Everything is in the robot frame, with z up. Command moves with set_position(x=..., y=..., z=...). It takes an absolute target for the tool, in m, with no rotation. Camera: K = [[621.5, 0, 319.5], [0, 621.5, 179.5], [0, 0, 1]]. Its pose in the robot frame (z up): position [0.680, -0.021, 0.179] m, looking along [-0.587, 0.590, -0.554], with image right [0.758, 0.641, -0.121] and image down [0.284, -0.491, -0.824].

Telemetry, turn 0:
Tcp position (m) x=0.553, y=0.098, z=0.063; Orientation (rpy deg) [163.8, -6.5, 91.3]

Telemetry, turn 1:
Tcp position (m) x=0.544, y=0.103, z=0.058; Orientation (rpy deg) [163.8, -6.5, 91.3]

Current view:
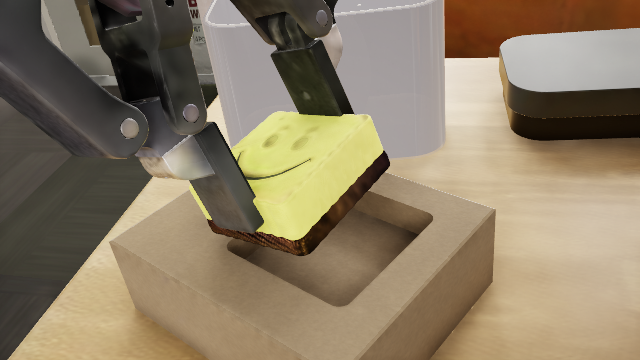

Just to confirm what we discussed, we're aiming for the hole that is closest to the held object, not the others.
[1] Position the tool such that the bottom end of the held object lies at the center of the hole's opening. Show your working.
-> Now at x=0.544, y=0.103, z=0.058
Move by x=0.010, y=0.002, z=-0.013
x: 0.544 + 0.010 = 0.554
y: 0.103 + 0.002 = 0.105
z: 0.058 - 0.013 = 0.045
Answer: set_position(x=0.554, y=0.105, z=0.045)
